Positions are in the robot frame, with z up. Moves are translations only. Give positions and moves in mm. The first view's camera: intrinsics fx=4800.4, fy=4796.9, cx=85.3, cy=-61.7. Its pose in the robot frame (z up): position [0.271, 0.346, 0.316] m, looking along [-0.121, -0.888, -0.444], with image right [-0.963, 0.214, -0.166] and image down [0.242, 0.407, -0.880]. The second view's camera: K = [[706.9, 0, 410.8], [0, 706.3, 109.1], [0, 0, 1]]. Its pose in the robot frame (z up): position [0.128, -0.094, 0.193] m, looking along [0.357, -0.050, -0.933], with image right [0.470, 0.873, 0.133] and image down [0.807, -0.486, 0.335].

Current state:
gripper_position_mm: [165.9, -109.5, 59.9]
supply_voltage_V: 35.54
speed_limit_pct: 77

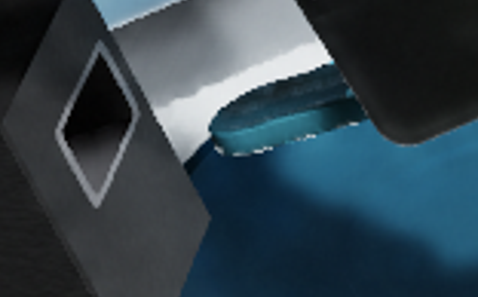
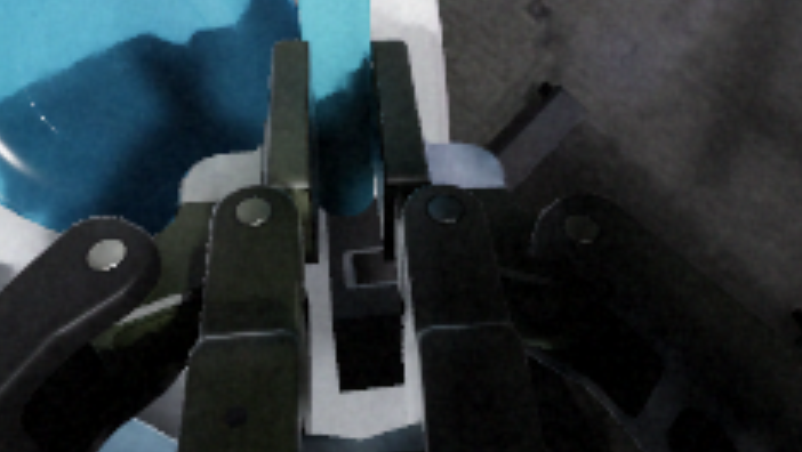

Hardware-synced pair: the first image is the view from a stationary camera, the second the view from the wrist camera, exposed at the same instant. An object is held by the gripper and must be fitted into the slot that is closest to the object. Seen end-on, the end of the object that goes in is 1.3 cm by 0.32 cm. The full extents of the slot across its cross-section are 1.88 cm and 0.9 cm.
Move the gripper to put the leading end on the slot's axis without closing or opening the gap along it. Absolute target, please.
[172.8, -102.1, 69.3]
